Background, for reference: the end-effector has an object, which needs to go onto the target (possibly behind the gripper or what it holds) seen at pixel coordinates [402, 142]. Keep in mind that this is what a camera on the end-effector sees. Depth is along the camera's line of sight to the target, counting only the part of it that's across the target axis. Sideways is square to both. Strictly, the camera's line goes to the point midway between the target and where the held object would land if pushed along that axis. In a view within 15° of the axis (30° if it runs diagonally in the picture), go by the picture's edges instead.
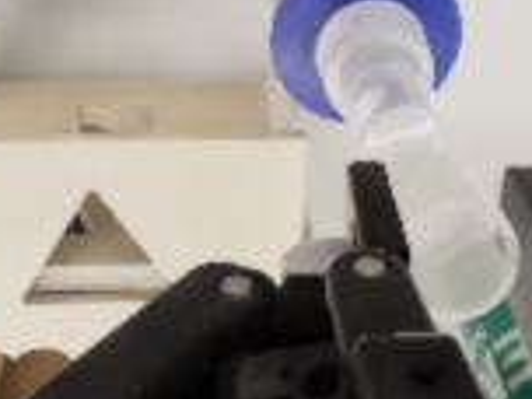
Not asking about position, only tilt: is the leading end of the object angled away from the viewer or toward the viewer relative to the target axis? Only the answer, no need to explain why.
away
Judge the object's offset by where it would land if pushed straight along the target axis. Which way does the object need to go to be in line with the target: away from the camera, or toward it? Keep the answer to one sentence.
It needs to go toward the camera.
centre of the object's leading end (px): (424,205)
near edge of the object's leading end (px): (404,153)
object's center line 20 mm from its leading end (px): (442,238)
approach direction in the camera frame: [-0.08, -0.52, 0.85]
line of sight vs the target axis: 34°
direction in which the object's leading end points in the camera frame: [-0.02, -0.22, 0.97]
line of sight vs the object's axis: 20°
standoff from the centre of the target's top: 13 mm
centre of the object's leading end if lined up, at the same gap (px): (413,174)
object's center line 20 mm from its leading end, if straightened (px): (446,268)
